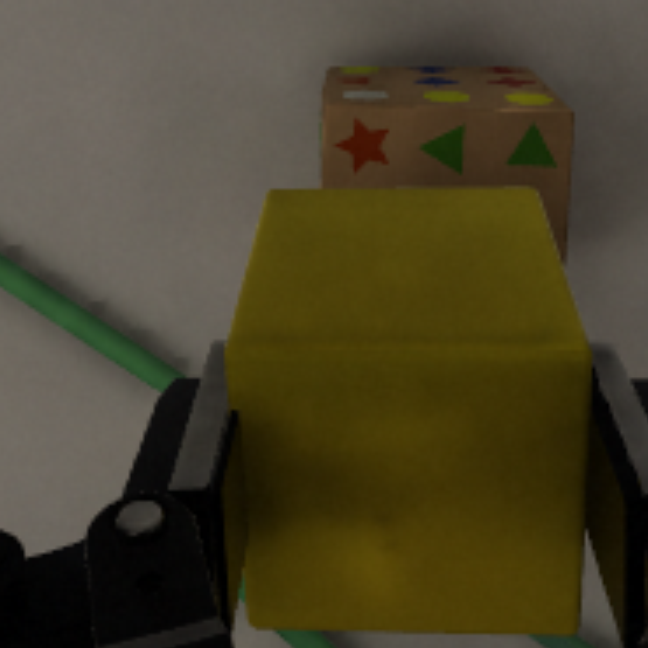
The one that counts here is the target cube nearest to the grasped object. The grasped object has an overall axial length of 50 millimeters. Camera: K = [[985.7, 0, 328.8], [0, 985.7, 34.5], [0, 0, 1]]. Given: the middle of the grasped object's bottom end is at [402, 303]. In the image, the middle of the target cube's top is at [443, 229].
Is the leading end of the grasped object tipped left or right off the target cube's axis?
Right

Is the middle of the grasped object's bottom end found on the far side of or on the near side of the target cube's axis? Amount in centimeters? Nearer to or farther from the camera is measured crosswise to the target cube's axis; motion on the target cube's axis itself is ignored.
Far side, 0.34 cm

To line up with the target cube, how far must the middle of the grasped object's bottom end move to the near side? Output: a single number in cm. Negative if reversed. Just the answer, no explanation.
0.34

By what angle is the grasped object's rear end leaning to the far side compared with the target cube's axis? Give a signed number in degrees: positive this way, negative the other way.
10

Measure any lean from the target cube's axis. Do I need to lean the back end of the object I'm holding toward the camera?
Yes.

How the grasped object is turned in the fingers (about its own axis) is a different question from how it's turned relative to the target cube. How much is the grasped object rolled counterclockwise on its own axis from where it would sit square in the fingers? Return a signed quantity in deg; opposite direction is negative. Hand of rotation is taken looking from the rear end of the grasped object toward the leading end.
0

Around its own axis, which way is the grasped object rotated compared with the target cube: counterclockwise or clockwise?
Counterclockwise

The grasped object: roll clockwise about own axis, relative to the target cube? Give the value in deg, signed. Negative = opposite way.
-3
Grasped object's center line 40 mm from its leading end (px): [407, 453]
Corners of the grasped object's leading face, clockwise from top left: [265, 185], [538, 183], [530, 413], [278, 411]
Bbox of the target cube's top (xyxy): [316, 103, 576, 352]
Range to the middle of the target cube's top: 21.8 cm
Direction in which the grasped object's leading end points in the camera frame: [0.05, -0.30, 0.95]
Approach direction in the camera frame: [0.04, -0.13, 0.99]
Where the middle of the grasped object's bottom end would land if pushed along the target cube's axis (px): [398, 251]
